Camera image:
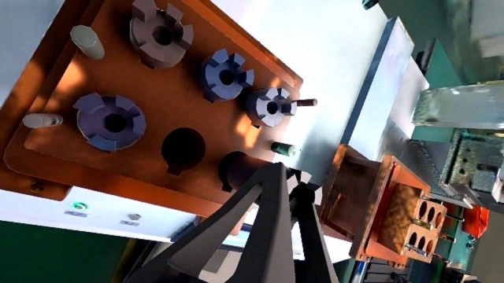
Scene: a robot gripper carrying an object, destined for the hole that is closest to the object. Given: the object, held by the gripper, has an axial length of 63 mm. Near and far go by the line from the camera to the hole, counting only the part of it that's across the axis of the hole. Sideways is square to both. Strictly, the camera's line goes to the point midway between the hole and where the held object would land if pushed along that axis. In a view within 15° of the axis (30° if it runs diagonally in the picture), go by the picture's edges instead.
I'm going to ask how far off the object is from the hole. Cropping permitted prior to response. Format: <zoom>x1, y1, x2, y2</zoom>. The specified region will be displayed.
<zoom>160, 110, 320, 270</zoom>
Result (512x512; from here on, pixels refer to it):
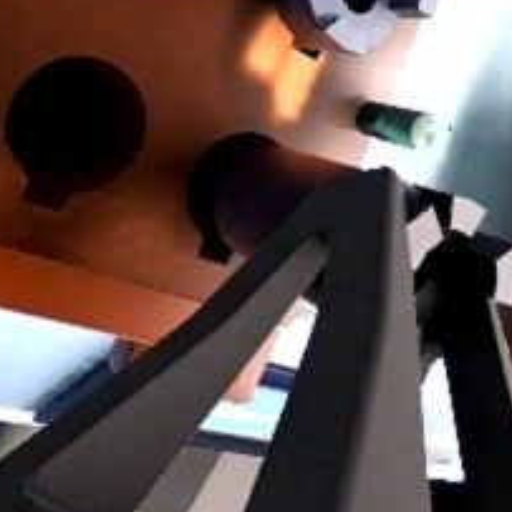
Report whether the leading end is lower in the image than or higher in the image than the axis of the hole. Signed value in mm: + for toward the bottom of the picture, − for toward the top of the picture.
-2.6
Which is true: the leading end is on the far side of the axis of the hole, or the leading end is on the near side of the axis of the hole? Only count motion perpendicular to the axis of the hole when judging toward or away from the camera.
Far side
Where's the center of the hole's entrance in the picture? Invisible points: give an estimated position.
[241, 199]
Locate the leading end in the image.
[267, 202]
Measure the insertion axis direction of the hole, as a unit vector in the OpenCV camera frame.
[-0.49, -0.12, 0.86]
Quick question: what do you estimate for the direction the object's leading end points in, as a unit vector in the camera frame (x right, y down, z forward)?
[-0.50, -0.08, 0.86]
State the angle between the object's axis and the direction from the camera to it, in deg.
30.6
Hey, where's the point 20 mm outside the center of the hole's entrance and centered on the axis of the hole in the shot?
[279, 222]
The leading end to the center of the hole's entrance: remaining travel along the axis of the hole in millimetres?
6.6 mm
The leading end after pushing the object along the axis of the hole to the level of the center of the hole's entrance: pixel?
[255, 195]
